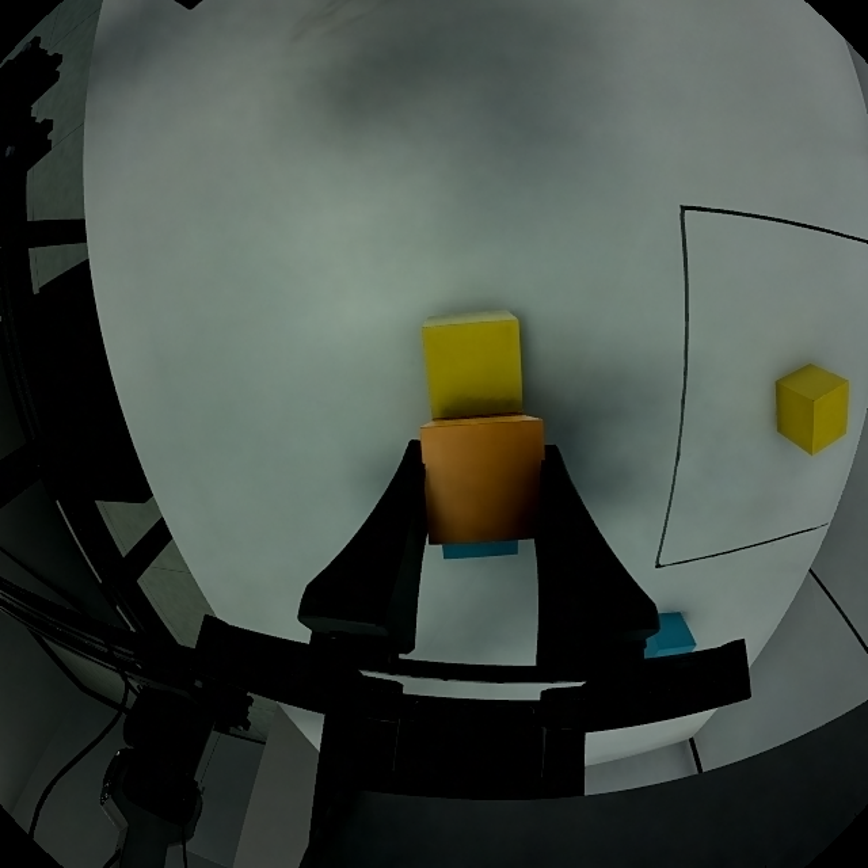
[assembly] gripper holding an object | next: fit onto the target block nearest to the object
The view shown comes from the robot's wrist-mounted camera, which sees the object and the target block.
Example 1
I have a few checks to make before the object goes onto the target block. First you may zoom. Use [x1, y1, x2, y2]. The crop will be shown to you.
[400, 360, 640, 600]
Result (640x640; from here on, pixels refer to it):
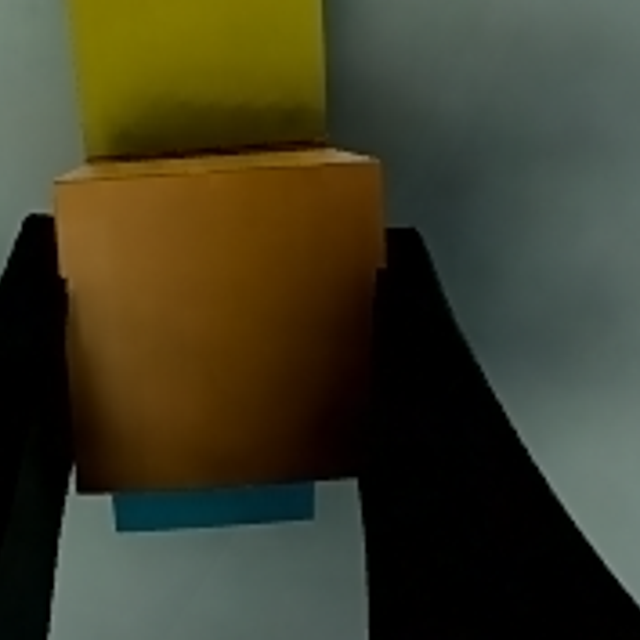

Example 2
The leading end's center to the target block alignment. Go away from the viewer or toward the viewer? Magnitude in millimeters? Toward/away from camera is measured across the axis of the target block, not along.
Away, 2.6 mm

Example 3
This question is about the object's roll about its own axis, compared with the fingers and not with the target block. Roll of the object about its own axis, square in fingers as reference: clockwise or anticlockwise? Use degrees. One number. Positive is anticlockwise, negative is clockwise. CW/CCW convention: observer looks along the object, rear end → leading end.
5

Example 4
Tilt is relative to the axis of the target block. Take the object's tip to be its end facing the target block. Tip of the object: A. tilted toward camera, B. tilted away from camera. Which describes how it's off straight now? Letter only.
B

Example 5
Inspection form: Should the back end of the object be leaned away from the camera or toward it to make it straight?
The back end should be leaned 19° away from the camera.

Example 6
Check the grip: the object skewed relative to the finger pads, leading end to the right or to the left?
Left

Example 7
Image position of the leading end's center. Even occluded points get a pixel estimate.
x=215, y=282

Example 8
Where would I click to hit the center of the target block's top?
x=213, y=260

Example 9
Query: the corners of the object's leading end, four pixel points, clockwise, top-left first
x=81, y=165, x=333, y=148, x=343, y=394, x=99, y=409

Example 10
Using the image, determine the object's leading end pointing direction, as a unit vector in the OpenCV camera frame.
[0.08, -0.08, 0.99]

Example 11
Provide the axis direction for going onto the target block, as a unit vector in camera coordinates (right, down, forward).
[0.05, -0.40, 0.91]

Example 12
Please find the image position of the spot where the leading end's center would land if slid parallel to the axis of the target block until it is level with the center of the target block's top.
x=211, y=246
